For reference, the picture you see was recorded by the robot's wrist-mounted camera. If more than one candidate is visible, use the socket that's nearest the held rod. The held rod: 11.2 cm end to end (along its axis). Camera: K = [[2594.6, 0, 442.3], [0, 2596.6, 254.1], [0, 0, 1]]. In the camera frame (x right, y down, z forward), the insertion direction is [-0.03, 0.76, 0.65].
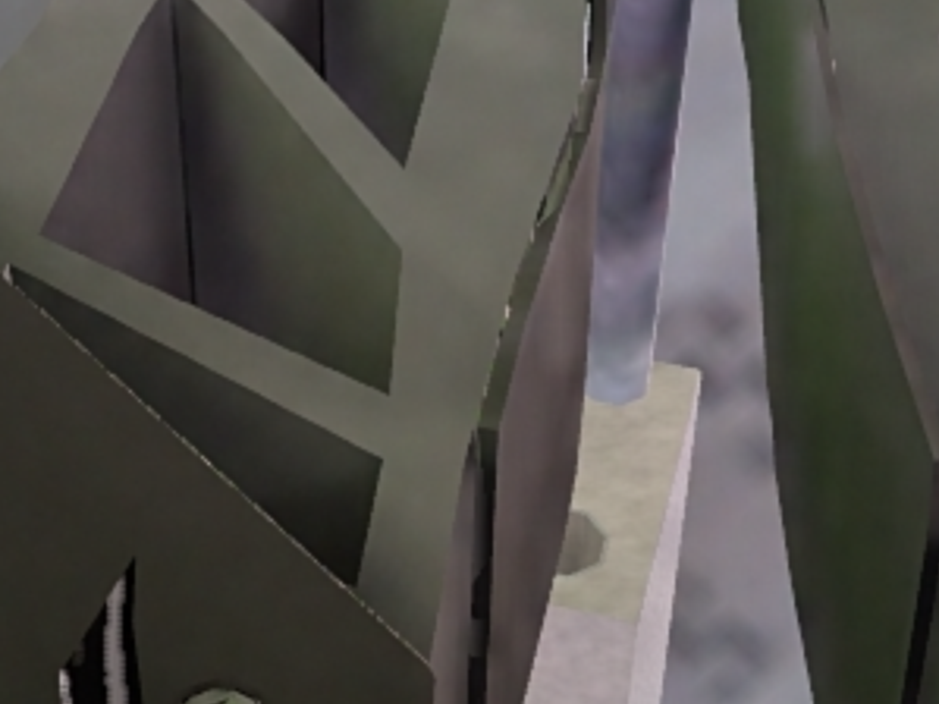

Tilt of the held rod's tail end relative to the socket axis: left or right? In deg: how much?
Right, 1 deg
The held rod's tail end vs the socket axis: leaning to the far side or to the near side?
Far side
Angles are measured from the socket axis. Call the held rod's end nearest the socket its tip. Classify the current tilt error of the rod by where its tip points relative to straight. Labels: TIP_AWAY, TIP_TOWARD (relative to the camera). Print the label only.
TIP_TOWARD
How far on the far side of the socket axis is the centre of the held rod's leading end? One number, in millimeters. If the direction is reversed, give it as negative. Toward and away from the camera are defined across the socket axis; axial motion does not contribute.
-2.7
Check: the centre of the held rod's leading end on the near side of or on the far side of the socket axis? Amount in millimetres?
Near side, 2.7 mm
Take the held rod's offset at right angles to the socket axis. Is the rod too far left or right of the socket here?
right
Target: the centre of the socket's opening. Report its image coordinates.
[559, 541]
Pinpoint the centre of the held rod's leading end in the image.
[613, 380]
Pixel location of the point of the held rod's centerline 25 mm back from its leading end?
[648, 46]
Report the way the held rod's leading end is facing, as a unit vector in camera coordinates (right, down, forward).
[-0.04, 0.79, 0.61]
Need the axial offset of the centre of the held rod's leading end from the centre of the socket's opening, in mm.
18.0 mm
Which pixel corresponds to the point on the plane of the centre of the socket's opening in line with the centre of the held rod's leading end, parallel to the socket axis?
[594, 574]
